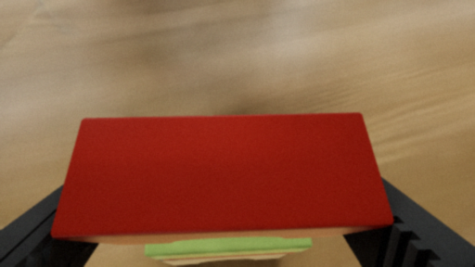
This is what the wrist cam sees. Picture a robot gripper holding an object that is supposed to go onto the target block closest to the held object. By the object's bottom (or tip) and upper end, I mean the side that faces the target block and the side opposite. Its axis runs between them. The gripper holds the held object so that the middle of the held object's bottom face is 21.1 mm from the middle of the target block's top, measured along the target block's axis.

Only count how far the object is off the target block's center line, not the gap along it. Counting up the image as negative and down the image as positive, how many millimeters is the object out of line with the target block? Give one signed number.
+2.2 mm
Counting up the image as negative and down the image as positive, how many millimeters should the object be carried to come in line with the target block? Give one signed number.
-2.2 mm
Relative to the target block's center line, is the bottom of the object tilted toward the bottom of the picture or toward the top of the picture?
up
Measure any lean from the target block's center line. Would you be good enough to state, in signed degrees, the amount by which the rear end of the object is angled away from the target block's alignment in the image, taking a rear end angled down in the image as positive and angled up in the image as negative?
+5°
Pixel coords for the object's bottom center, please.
x=227, y=198
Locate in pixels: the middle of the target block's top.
x=228, y=208
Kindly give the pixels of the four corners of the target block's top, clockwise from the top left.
x=152, y=174, x=299, y=168, x=314, y=248, x=141, y=257
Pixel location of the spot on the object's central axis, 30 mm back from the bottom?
x=225, y=166
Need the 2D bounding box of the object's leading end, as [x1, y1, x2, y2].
[120, 158, 333, 245]
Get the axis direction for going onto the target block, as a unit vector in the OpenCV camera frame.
[-0.02, 0.51, 0.86]
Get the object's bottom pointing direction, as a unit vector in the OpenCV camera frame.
[-0.02, 0.44, 0.90]
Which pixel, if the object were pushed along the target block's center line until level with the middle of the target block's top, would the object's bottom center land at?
x=228, y=214
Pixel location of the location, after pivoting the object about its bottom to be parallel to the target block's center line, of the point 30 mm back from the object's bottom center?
x=226, y=154
